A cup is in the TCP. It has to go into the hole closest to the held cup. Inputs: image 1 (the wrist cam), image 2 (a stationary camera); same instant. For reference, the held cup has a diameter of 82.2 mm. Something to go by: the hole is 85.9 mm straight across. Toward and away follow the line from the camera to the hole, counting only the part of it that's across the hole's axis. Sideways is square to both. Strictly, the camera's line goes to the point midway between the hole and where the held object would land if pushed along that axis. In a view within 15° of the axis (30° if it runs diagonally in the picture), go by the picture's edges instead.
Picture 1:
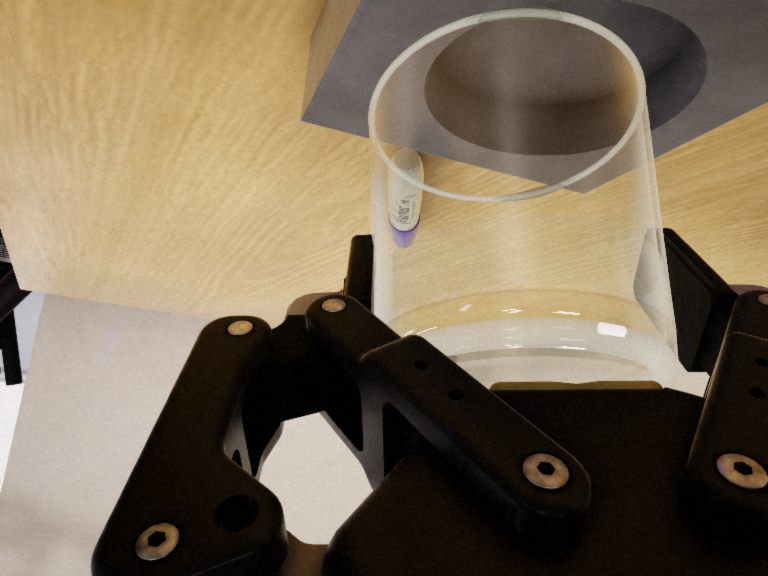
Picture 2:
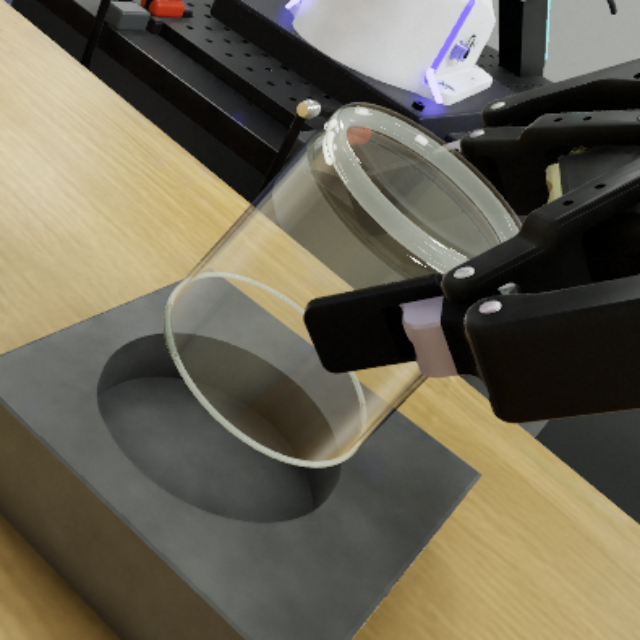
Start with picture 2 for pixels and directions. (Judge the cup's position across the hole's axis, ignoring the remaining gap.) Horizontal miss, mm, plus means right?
5.1 mm
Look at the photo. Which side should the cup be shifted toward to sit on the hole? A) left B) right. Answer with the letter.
A
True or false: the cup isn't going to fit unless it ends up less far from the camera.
True
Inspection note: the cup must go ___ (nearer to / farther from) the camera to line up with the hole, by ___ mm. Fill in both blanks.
Nearer to, 19.0 mm
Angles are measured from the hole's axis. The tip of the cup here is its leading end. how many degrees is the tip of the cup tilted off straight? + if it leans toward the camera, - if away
-2°
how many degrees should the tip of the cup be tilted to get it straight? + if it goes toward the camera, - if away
+2°
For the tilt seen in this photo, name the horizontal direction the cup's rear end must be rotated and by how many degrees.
Left, 12°
